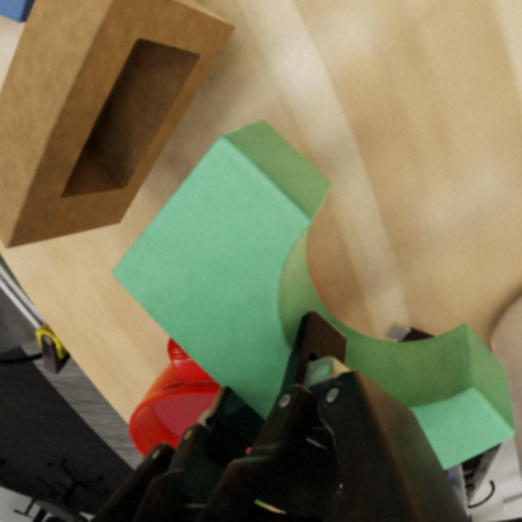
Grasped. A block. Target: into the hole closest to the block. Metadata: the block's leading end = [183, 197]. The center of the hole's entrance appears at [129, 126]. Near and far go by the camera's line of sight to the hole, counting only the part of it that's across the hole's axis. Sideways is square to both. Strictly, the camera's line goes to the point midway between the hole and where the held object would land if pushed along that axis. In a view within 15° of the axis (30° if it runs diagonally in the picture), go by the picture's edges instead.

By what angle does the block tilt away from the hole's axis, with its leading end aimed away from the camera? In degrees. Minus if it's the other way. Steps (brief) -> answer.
If it were straight, the block would be seen about 68° from end-on
It's seen about 81° from end-on
Its back end leans 81 - 68 = 13° away from the camera, so its leading end points towards the camera
=> -13

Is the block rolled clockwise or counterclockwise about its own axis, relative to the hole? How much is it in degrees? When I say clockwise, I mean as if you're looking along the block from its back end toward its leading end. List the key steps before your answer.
Across its leading end, its midline runs from [137, 253] to [242, 123]
Matched to the hole, that would run from [134, 254] to [245, 122]
So it's rolled about 3° counterclockwise
=> counterclockwise, 3°

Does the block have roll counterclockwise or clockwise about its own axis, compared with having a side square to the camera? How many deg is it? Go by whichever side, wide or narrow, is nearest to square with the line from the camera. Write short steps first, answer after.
Across its leading end, its midline runs from [137, 253] to [242, 123]
Square to the camera, that would run from [112, 265] to [252, 128]
So it's rolled about 34° counterclockwise
=> counterclockwise, 34°

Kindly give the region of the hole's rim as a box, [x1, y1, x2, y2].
[59, 37, 202, 198]

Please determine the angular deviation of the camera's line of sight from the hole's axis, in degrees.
56°

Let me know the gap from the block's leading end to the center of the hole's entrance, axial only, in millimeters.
39.2 mm

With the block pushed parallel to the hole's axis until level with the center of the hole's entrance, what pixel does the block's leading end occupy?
[122, 133]

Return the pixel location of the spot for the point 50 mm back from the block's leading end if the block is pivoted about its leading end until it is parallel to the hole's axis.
[279, 294]
